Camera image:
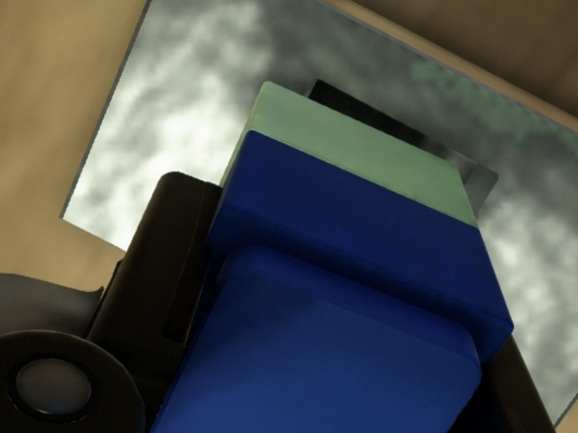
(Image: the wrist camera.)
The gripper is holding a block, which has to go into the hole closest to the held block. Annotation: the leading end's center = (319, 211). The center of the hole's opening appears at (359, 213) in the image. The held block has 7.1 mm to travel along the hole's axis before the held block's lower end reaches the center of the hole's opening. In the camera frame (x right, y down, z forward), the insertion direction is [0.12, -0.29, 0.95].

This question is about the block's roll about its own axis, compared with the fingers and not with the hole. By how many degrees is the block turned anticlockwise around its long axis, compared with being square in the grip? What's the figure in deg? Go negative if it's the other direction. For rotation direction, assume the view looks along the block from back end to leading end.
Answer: -1

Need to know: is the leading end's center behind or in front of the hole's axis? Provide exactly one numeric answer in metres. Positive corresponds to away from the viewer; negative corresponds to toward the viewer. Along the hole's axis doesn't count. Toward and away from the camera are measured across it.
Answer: -0.0012

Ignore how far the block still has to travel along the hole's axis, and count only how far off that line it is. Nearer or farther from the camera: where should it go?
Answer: farther

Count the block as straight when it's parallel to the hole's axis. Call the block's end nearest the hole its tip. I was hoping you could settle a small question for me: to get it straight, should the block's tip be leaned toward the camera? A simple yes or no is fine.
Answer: No

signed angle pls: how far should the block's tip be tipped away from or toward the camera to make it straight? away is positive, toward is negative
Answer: +6°

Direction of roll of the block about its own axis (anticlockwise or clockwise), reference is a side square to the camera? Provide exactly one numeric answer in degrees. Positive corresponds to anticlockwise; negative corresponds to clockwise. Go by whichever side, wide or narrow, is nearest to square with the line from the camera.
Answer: -23

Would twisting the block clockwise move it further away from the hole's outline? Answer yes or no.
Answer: No

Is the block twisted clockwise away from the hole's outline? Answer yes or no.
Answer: No

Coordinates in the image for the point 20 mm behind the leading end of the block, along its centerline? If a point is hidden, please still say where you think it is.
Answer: (316, 279)

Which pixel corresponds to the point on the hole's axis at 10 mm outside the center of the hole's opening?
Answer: (354, 235)

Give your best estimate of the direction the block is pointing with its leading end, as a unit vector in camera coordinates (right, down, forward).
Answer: [0.02, -0.40, 0.91]

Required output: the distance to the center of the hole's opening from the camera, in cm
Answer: 12.2 cm

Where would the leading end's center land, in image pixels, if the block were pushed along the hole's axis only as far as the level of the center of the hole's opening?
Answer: (324, 196)

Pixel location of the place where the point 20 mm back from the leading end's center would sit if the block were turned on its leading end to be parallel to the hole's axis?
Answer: (301, 262)
